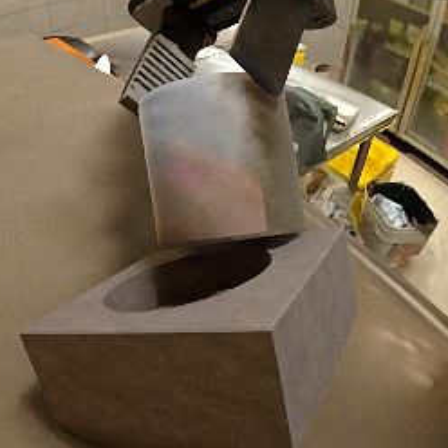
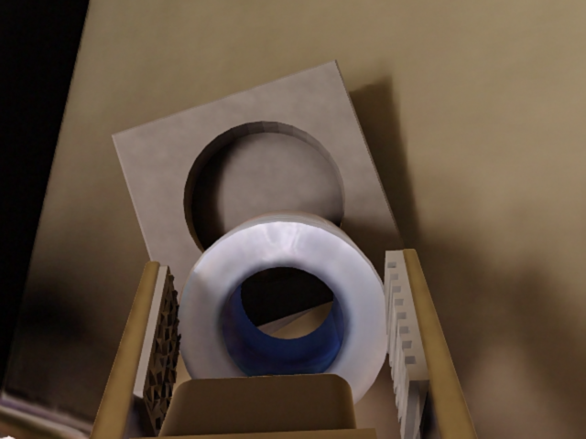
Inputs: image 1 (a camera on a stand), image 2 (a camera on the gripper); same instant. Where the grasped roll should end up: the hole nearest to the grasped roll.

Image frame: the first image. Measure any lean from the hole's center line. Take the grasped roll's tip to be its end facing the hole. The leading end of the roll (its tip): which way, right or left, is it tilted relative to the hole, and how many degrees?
Left, 7°
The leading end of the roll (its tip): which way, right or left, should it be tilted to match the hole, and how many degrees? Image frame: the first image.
Right, 7°
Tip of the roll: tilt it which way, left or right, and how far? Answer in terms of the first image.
7° to the right
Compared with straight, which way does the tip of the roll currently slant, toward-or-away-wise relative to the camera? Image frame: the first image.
Toward the camera
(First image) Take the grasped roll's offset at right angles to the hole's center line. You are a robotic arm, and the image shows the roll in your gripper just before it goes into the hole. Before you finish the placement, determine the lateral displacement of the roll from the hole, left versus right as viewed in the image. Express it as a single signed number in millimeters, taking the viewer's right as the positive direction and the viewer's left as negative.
+19 mm
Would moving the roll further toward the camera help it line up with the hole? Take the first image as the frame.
Yes
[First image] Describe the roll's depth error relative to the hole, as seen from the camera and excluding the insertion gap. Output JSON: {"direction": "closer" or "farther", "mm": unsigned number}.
{"direction": "farther", "mm": 27}
